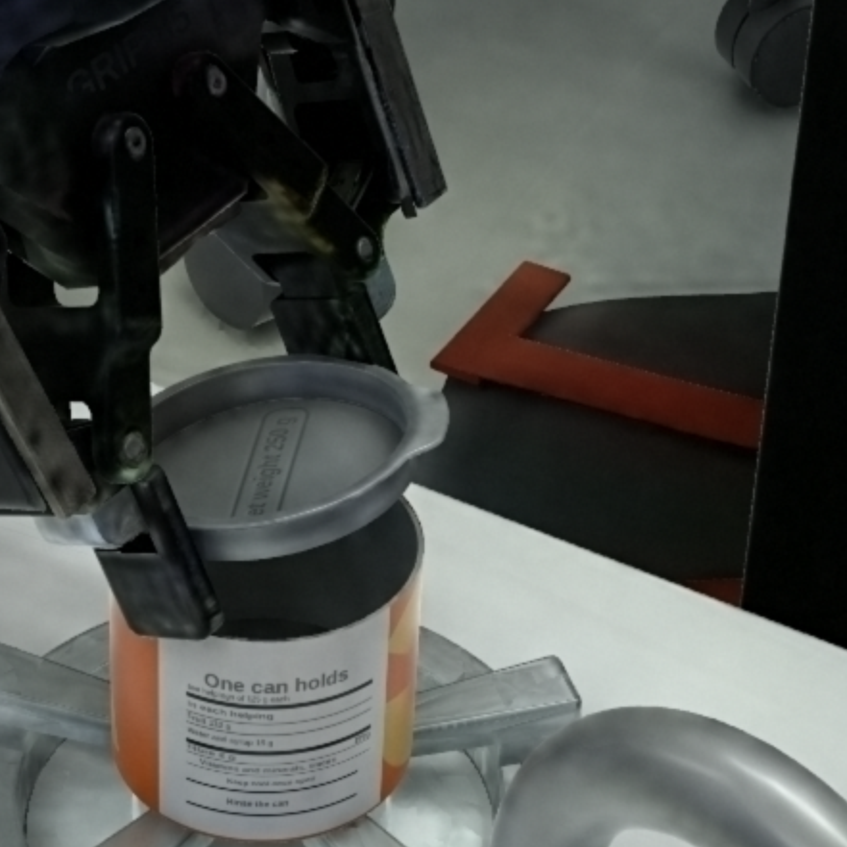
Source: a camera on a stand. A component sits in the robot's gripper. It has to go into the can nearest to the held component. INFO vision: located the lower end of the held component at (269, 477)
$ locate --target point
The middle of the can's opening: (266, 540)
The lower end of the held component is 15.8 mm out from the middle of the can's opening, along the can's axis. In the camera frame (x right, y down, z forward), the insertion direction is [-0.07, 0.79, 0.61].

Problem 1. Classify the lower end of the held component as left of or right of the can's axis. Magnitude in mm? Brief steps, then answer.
Lower end at (269, 477), can at (266, 540)
Gap along the axis ≈ 15.8 mm
Pushed straight in, it lands at (268, 538)
Its miss has a component of 1.8 px right
Scale that way ≈ 4.9 px/mm
Offset = 1.8 / 4.9 = 0.4 mm
Answer: right, 0.4 mm
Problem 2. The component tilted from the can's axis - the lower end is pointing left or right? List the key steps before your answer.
Lower end at (269, 477)
10 mm back along its center line: (261, 435)
If it were straight, that would be at (270, 437)
The difference has a component of 9.6 px left
At about 5.01 px/mm, that's 9.6 / 5.01 = 1.9 mm
Its top leans asin(1.9 / 10) = 11° that way, so its lower end points right
Answer: right
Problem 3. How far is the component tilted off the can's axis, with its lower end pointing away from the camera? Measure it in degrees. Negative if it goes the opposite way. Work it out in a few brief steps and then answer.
Lower end at (269, 477)
10 mm back along its center line: (261, 435)
If it were straight, that would be at (270, 437)
The difference has a component of 3.4 px away from the camera
At about 3.02 px/mm, that's 3.4 / 3.02 = 1.1 mm
Its top leans asin(1.1 / 10) = 6° that way, so its lower end points toward the camera
Answer: -6
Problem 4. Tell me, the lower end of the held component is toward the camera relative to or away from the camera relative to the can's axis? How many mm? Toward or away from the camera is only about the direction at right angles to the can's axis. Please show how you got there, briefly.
Lower end at (269, 477), can at (266, 540)
Gap along the axis ≈ 15.8 mm
Pushed straight in, it lands at (268, 538)
Its miss has a component of 2.8 px away from the camera
Scale that way ≈ 3.07 px/mm
Offset = 2.8 / 3.07 = 0.9 mm
Answer: away, 0.9 mm
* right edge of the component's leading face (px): (417, 455)
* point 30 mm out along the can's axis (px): (269, 423)
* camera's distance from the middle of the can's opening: 65.9 cm
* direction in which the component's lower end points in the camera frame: [0.13, 0.85, 0.52]
